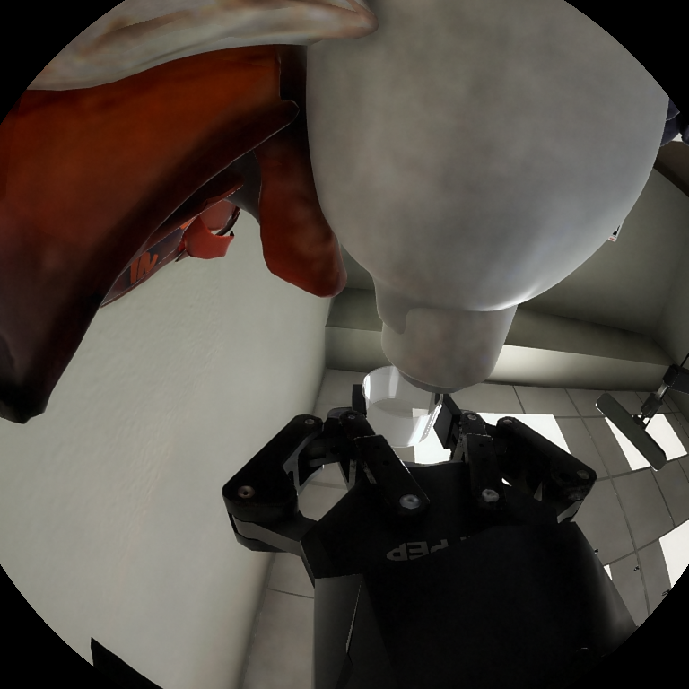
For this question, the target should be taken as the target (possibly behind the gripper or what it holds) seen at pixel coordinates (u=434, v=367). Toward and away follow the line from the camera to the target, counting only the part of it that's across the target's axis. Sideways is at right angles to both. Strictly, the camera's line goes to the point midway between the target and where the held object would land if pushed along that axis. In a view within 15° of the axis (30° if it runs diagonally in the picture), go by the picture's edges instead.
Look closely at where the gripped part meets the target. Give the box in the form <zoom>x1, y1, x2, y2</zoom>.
<zoom>320, 290, 510, 480</zoom>
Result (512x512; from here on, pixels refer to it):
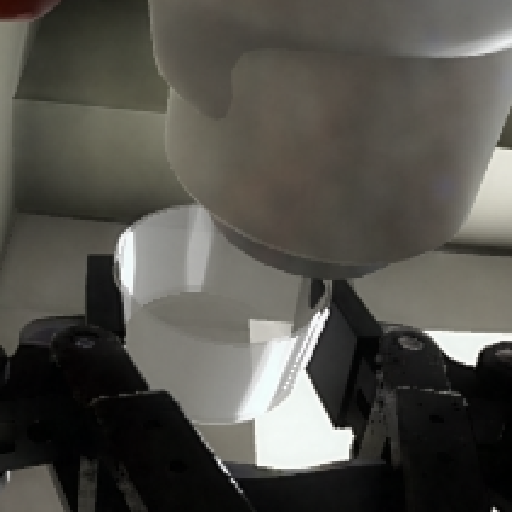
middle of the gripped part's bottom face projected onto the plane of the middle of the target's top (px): [240, 197]
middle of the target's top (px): [307, 208]
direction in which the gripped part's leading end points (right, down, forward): [0.03, -0.86, -0.51]
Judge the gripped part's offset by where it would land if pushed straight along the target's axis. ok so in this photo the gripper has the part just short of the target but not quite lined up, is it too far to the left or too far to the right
too far to the left
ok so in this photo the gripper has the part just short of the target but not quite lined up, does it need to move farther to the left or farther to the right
farther to the right
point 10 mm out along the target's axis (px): [296, 247]
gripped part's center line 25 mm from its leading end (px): [206, 351]
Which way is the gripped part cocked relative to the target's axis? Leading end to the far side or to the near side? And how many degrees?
far side, 3 deg
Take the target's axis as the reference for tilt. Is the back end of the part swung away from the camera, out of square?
No
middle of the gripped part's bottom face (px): [224, 266]
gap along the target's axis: 18.3 mm
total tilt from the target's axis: 3 deg
